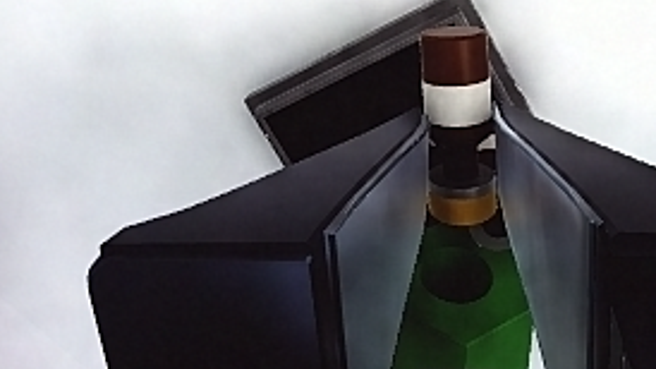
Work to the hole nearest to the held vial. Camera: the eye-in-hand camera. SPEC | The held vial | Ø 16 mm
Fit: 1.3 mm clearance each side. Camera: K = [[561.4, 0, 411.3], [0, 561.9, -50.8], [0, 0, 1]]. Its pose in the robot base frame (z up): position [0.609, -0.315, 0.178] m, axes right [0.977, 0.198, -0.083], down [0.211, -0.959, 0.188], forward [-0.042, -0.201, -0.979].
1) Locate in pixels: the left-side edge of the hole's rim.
(418, 267)

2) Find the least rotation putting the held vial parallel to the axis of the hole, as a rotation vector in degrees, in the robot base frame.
[9, 1, -7]

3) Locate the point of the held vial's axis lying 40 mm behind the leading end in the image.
(453, 41)

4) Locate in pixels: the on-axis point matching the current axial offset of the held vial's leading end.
(461, 198)

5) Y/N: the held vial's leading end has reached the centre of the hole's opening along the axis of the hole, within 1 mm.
no

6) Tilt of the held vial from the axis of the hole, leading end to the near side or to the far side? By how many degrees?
near side, 9°

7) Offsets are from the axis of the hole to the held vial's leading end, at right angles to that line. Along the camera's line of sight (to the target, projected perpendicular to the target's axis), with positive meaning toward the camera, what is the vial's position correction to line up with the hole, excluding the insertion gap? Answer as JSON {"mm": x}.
{"mm": -4}

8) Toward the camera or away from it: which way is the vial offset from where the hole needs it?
Toward

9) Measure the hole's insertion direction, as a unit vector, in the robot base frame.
[0.14, -0.99, 0.00]

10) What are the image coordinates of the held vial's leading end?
(463, 208)

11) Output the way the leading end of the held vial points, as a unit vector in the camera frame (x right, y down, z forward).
[0.06, 1.00, 0.02]

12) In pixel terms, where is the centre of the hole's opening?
(455, 273)

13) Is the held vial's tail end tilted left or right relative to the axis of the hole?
left

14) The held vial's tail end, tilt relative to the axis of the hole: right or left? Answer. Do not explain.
left

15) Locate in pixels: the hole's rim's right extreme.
(492, 279)

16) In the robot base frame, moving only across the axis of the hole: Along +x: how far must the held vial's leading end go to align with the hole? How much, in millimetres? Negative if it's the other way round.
0

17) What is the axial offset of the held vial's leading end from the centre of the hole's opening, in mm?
21 mm

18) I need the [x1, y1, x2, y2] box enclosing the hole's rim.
[418, 246, 492, 303]

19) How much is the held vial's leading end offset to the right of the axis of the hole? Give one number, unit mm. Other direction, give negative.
1

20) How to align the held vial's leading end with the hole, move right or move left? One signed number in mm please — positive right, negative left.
-1

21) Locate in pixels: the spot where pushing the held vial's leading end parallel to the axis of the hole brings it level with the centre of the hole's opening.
(456, 285)
